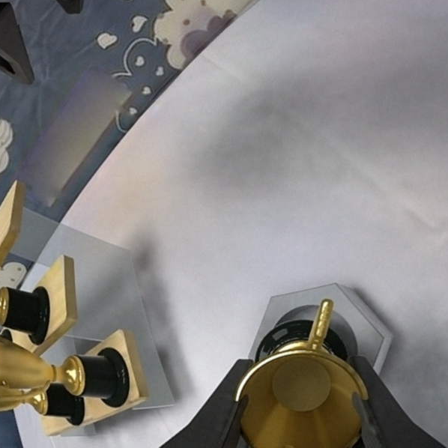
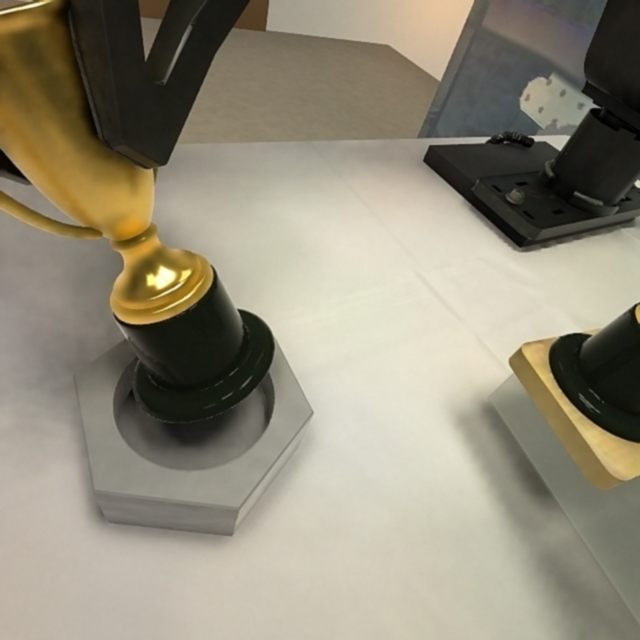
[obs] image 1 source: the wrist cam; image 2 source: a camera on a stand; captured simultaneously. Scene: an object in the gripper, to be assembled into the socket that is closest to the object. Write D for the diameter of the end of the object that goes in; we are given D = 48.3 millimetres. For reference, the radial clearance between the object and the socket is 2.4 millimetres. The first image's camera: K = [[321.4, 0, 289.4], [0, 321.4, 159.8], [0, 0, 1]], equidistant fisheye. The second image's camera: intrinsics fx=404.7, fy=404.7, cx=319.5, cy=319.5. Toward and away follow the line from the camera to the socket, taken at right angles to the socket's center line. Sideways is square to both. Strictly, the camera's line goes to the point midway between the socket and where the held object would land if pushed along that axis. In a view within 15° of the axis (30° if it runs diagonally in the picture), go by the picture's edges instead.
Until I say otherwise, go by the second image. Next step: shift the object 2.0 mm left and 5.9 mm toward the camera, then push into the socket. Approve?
Not yet. Swing the object's back end 23 deg right and 10 deg toward the camera, pivoting on its leading end. Then make that move, and guide it straight in.
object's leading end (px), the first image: [301, 363]
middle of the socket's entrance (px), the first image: [310, 350]
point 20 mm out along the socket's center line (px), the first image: [294, 353]
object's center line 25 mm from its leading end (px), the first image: [301, 370]
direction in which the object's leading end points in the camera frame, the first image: [0.04, 0.49, 0.87]
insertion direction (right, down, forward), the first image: [0.45, 0.45, 0.77]
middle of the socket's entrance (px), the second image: [198, 393]
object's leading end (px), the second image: [205, 360]
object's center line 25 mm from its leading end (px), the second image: [173, 305]
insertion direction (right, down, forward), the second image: [-0.23, 0.64, 0.73]
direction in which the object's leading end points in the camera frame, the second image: [0.18, 0.72, 0.67]
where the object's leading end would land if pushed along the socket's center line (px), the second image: [204, 379]
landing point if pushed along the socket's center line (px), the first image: [310, 361]
